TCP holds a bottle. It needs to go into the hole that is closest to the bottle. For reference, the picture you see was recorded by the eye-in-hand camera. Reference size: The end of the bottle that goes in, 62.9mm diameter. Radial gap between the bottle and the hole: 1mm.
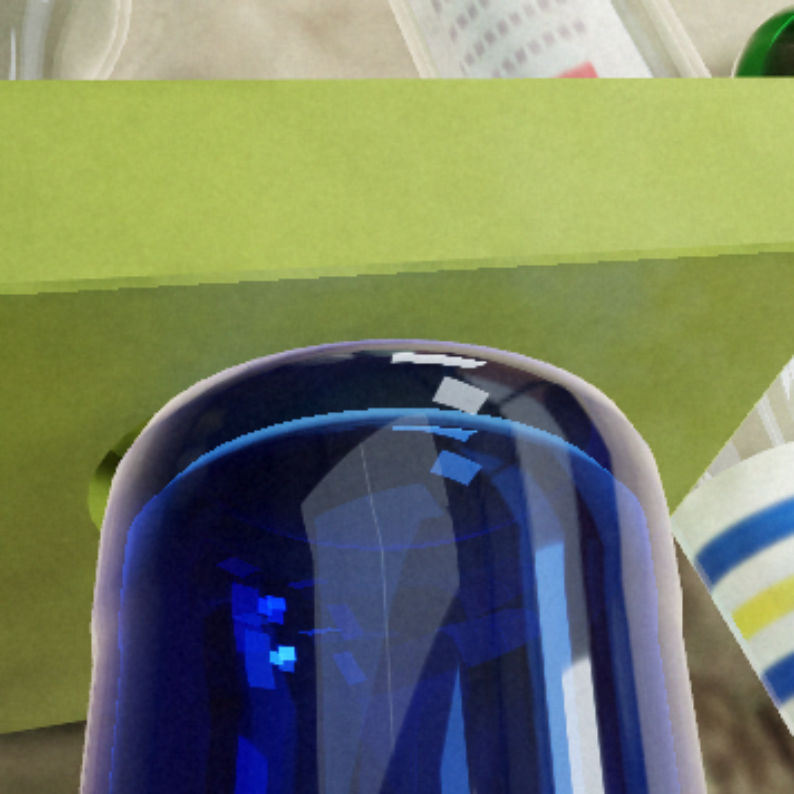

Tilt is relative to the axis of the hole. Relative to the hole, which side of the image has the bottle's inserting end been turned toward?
Right
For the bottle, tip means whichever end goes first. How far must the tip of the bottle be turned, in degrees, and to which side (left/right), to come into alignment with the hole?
8 degrees, left
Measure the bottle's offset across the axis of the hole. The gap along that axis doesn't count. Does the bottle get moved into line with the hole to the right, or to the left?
left
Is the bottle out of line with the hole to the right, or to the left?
right
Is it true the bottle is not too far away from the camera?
Yes
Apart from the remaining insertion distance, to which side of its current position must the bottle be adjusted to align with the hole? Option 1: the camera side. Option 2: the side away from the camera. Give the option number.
2
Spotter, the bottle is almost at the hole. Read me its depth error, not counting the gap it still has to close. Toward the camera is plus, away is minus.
+15 mm
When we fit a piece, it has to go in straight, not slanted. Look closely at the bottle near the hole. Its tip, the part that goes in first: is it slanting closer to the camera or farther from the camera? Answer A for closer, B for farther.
B
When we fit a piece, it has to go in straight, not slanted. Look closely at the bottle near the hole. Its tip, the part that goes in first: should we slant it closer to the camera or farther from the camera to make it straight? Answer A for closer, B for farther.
A
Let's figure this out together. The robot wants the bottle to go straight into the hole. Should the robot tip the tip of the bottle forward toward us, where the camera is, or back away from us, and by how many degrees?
Forward toward us, 2 degrees.
